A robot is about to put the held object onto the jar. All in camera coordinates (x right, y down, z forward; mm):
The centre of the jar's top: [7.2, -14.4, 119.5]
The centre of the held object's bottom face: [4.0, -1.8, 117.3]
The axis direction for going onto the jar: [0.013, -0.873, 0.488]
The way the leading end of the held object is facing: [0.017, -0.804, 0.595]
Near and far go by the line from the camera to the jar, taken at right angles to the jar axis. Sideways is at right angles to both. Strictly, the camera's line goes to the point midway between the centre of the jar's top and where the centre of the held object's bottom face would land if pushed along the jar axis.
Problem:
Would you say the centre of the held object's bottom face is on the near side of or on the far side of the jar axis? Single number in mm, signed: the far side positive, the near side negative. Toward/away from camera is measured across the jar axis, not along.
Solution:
4.1

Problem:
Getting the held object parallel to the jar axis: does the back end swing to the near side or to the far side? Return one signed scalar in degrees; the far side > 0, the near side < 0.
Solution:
7

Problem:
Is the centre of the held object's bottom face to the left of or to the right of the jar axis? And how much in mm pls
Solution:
left, 3.3 mm
